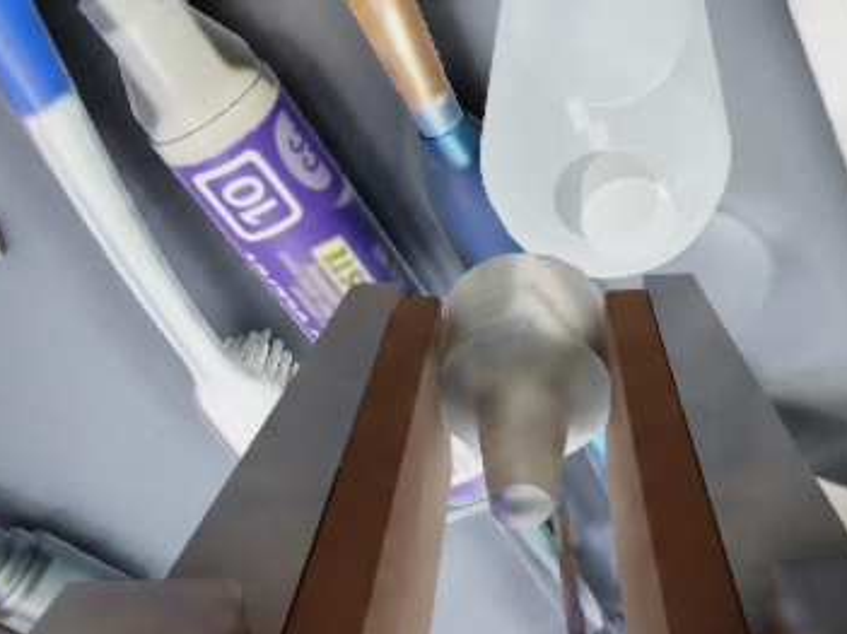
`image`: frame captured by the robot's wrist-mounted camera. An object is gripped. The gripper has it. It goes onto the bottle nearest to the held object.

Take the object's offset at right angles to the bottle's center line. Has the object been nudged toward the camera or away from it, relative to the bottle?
Toward it
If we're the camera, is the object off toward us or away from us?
toward us
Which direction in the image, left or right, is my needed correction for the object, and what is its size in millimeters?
Right, 9.3 mm
